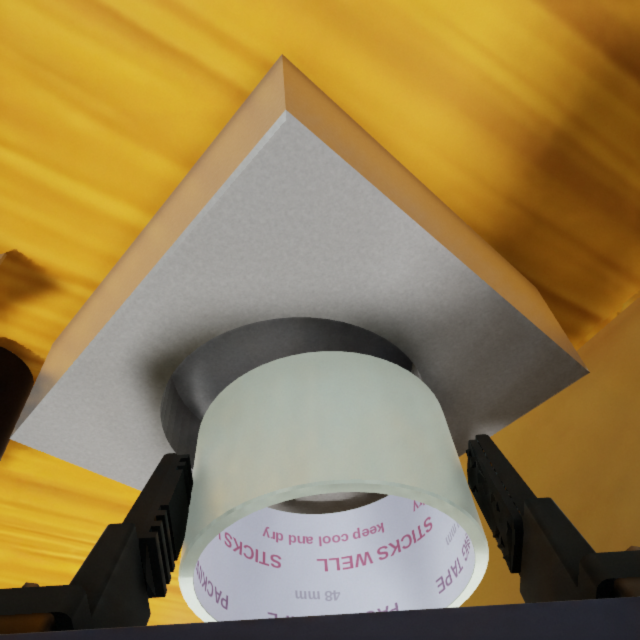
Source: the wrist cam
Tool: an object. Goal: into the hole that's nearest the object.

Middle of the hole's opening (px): (295, 420)
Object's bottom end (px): (323, 445)
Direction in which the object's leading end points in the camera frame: [-0.07, -0.58, 0.81]
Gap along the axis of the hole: 5 mm
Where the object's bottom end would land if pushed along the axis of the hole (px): (322, 434)
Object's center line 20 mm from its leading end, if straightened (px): (327, 496)
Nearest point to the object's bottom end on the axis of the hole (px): (296, 431)
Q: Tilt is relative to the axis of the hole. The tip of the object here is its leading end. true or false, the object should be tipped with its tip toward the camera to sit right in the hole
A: true
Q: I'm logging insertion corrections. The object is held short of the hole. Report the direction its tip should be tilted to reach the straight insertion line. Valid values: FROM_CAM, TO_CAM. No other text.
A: TO_CAM
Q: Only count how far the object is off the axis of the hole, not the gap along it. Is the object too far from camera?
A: Yes
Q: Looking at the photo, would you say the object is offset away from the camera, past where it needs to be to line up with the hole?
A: Yes
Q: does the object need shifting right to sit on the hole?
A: no
